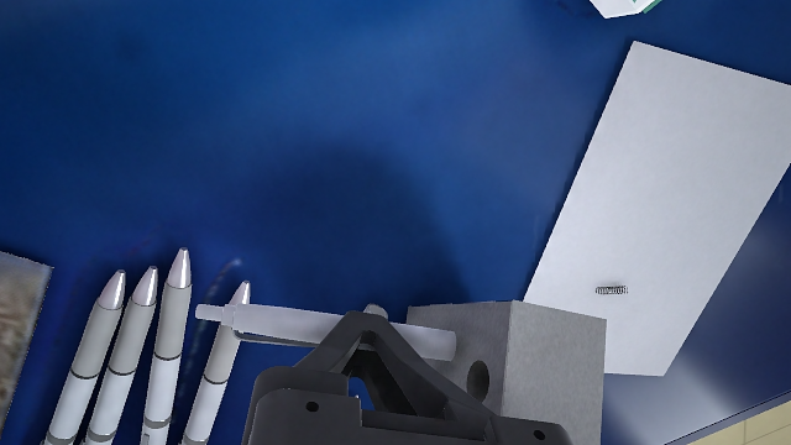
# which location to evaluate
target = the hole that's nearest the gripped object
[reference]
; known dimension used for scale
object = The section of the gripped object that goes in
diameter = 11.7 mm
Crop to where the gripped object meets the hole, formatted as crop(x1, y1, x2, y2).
crop(370, 250, 530, 410)
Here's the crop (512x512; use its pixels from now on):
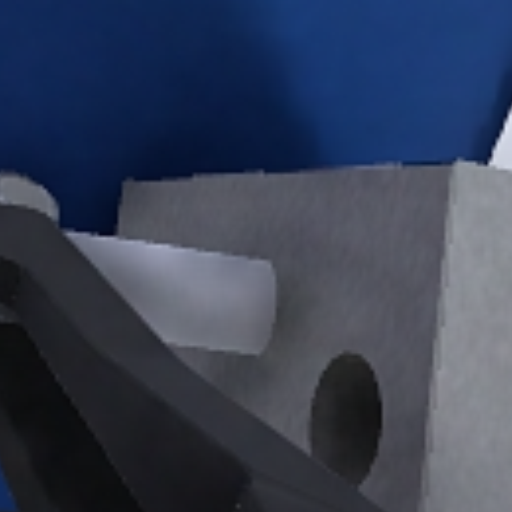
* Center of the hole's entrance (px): (344, 422)
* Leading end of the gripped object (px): (260, 307)
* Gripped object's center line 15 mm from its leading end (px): (143, 291)
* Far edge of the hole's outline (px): (309, 415)
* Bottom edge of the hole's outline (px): (336, 494)
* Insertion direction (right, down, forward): [0.91, 0.22, 0.34]
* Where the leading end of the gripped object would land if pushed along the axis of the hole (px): (274, 309)
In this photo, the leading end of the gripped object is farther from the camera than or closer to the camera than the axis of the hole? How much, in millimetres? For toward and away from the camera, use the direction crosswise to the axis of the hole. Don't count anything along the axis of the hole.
Farther, 18.8 mm
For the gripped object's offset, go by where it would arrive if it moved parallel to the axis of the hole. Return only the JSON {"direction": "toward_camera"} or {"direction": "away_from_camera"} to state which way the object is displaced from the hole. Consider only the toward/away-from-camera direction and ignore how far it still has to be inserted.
{"direction": "away_from_camera"}
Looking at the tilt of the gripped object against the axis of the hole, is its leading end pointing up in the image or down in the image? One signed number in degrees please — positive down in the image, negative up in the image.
-1
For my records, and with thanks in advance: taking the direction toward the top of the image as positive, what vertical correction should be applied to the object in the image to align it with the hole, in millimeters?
-11.5 mm
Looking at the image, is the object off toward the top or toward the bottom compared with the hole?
It's off toward the top of the image.
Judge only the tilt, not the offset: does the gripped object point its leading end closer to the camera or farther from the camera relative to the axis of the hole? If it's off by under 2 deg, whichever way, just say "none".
Closer
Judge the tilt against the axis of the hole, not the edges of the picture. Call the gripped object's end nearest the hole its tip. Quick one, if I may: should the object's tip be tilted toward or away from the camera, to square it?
Away
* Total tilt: 10 deg
